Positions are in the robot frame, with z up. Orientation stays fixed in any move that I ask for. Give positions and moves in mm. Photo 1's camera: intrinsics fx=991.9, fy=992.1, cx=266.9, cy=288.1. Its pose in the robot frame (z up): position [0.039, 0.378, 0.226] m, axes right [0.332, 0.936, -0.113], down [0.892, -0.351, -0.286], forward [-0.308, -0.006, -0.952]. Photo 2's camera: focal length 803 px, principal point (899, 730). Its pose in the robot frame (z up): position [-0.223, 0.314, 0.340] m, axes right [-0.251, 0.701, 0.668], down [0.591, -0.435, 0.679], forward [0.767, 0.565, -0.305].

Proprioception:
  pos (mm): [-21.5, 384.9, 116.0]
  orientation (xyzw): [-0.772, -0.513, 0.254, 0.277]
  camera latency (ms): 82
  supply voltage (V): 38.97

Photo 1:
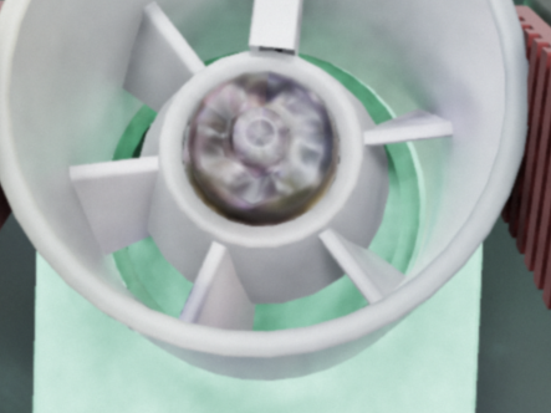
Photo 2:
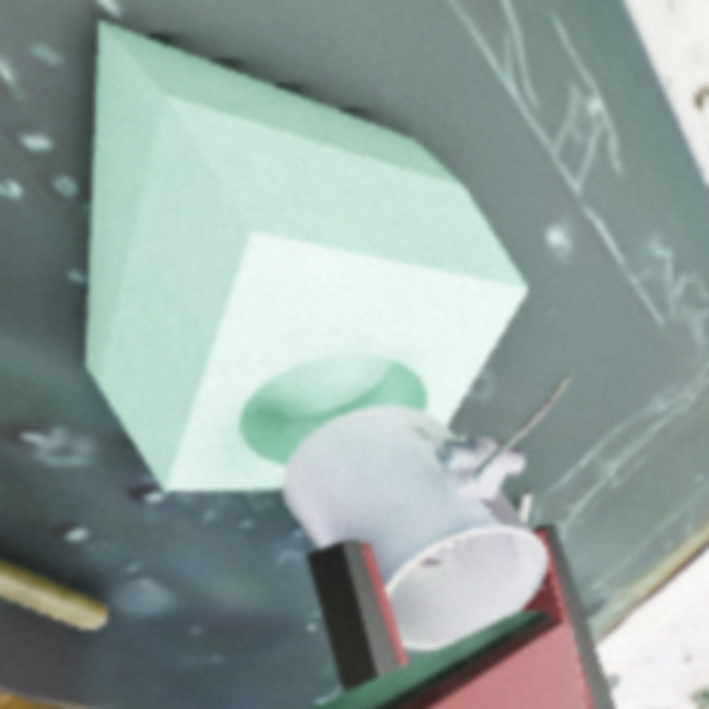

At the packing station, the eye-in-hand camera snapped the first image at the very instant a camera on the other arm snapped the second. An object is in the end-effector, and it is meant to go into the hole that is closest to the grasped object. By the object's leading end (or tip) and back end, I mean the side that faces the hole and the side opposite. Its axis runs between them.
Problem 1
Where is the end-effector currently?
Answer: [-21.5, 384.9, 116.0]
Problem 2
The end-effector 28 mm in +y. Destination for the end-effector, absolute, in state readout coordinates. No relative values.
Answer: [-21.5, 412.9, 116.0]
